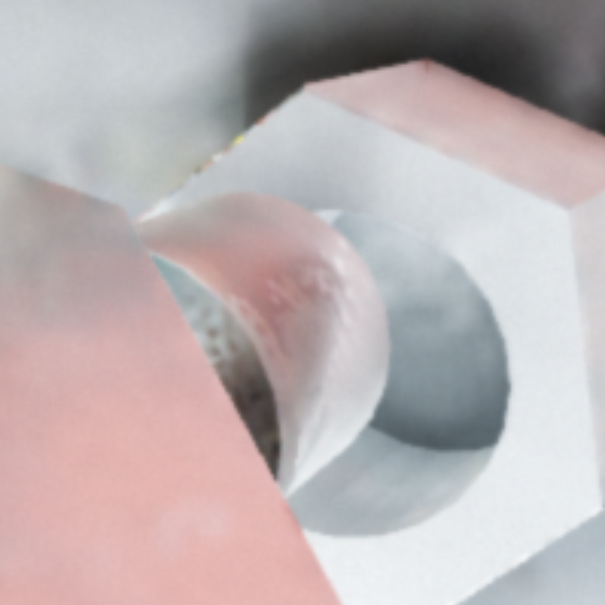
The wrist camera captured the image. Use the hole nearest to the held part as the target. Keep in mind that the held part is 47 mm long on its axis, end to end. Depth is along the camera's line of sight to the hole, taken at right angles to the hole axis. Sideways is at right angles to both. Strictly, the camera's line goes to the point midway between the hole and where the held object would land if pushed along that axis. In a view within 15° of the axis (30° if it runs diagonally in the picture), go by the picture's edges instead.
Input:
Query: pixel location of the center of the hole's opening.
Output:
(339, 376)
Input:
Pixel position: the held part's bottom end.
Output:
(246, 337)
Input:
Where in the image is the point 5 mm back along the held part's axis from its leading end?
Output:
(217, 353)
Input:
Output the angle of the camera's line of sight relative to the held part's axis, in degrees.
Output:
25 degrees
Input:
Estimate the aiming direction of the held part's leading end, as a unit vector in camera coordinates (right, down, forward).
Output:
[0.40, -0.20, 0.90]
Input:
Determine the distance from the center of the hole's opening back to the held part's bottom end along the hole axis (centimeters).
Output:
1.2 cm
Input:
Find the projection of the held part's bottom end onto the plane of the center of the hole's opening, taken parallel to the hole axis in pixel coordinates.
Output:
(304, 308)
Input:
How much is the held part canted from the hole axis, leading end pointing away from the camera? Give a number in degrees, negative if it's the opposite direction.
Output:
-2
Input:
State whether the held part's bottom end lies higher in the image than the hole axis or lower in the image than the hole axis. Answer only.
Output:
Higher
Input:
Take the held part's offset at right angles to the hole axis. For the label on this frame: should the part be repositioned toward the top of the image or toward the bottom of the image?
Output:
Bottom
